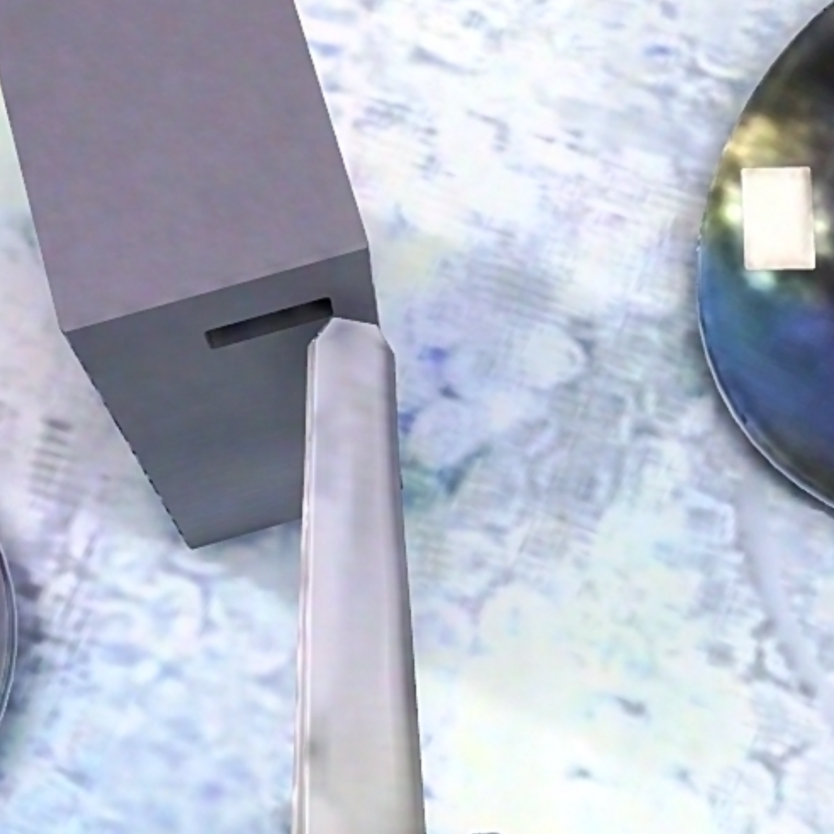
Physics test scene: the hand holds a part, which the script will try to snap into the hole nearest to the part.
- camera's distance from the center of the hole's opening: 18.7 cm
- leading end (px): (351, 325)
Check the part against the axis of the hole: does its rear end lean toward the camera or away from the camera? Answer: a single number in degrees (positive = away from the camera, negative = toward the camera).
-1
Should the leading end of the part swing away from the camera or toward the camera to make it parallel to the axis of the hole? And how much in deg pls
toward, 1°
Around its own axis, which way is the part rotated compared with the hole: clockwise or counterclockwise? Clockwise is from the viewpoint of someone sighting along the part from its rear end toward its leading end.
clockwise
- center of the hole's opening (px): (269, 323)
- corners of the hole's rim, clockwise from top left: (202, 331), (330, 296), (334, 315), (210, 350)
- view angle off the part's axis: 65°
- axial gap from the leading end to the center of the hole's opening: 3 mm
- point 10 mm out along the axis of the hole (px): (293, 407)
